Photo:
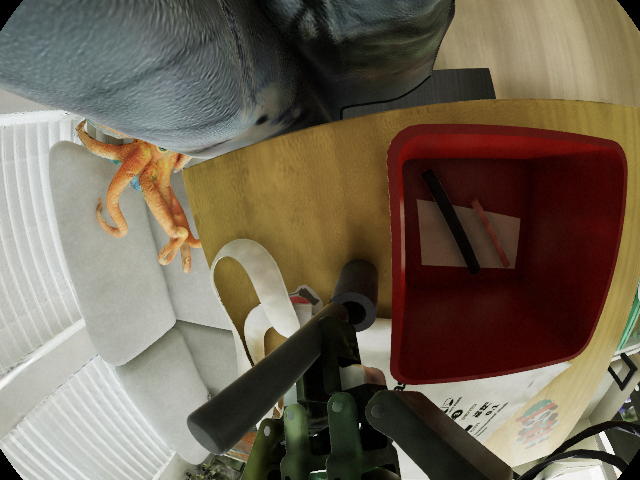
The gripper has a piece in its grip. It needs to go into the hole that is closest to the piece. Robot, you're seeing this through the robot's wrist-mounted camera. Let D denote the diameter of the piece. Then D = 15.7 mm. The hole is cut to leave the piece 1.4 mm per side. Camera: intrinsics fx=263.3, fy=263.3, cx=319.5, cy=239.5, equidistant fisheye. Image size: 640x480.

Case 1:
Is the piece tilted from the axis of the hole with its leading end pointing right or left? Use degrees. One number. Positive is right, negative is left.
13.3

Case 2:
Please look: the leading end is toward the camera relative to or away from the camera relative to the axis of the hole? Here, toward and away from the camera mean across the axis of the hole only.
toward

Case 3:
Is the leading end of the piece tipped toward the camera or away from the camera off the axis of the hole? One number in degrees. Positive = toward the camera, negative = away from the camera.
-7.3

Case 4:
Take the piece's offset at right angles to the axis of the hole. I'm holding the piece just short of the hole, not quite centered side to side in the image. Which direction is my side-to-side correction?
Rightward.

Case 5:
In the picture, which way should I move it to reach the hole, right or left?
right
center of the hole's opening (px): (351, 313)
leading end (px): (337, 313)
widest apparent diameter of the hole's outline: 29 px
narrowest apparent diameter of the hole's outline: 23 px
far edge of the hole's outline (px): (348, 324)
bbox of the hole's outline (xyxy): [337, 300, 366, 324]
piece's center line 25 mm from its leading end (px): (319, 332)
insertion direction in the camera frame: [0.22, -0.31, 0.93]
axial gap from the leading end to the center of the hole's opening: 15.0 mm
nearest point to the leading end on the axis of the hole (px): (348, 326)
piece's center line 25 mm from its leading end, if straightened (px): (328, 340)
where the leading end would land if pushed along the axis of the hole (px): (341, 300)
